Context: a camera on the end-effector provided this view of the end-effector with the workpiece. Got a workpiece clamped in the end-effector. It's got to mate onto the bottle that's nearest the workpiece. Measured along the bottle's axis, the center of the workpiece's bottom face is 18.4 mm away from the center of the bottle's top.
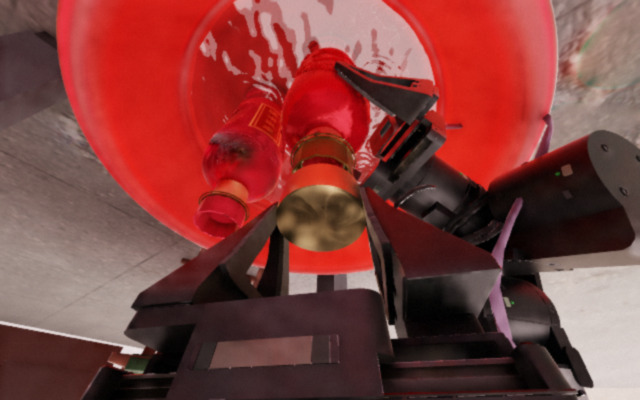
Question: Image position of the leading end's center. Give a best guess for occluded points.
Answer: (322, 197)
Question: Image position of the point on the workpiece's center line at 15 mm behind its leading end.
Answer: (321, 213)
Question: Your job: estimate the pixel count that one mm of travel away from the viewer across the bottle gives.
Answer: 1.1
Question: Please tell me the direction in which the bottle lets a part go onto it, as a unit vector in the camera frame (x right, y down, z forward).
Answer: [0.04, -0.72, 0.69]
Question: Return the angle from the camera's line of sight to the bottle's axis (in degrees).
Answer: 41 degrees
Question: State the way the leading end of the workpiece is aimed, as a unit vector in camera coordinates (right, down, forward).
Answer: [0.03, -0.61, 0.79]
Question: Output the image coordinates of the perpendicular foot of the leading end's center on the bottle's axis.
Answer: (320, 200)
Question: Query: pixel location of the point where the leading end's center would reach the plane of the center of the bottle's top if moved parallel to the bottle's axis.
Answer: (322, 178)
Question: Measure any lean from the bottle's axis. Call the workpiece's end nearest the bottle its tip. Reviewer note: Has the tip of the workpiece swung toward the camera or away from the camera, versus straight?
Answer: The tip has swung 9° away from the camera.
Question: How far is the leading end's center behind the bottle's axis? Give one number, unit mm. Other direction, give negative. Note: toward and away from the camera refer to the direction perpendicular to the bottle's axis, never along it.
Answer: -2
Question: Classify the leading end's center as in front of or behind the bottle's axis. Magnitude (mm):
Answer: In front, 2 mm
